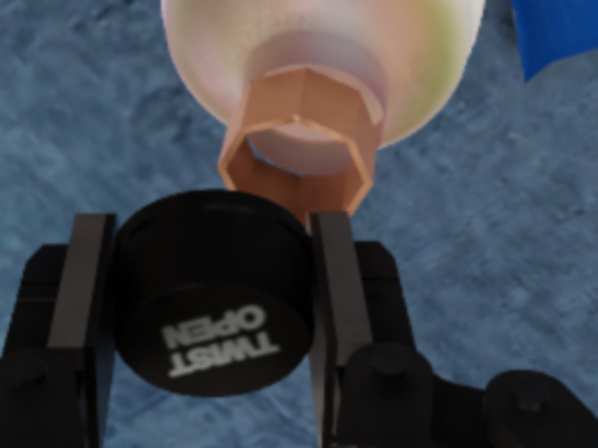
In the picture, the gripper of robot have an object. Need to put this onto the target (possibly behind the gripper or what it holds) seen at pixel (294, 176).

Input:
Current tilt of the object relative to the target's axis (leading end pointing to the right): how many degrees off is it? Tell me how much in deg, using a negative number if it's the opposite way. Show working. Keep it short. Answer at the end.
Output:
Leading end at (212, 256)
10 mm back along its center line: (212, 306)
If it were straight, that would be at (201, 301)
The difference has a component of 11.5 px to the right
At about 6.33 px/mm, that's 11.5 / 6.33 = 1.8 mm
Its rear end leans asin(1.8 / 10) = 10° that way, so its leading end points to the left
So: -10

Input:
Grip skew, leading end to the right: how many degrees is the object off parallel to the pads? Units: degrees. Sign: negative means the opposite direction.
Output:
0

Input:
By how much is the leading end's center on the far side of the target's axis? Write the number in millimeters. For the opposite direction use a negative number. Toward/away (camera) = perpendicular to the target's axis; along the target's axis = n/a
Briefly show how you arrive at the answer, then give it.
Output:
Leading end at (212, 256), target at (294, 176)
Gap along the axis ≈ 19.1 mm
Pushed straight on, it lands at (230, 178)
Its miss has a component of 14.7 px further from the camera
Scale that way ≈ 4.22 px/mm
Offset = 14.7 / 4.22 = 3.5 mm
So: 3.5

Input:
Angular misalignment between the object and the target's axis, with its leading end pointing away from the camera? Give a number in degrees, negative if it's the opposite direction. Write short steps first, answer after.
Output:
Leading end at (212, 256)
10 mm back along its center line: (212, 306)
If it were straight, that would be at (201, 301)
The difference has a component of 3.1 px further from the camera
At about 4.33 px/mm, that's 3.1 / 4.33 = 0.7 mm
Its rear end leans asin(0.7 / 10) = 4° that way, so its leading end points nearer to the camera
So: -4

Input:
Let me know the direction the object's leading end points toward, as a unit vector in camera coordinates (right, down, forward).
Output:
[-0.06, -0.63, 0.77]

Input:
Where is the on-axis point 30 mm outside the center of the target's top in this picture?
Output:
(271, 305)
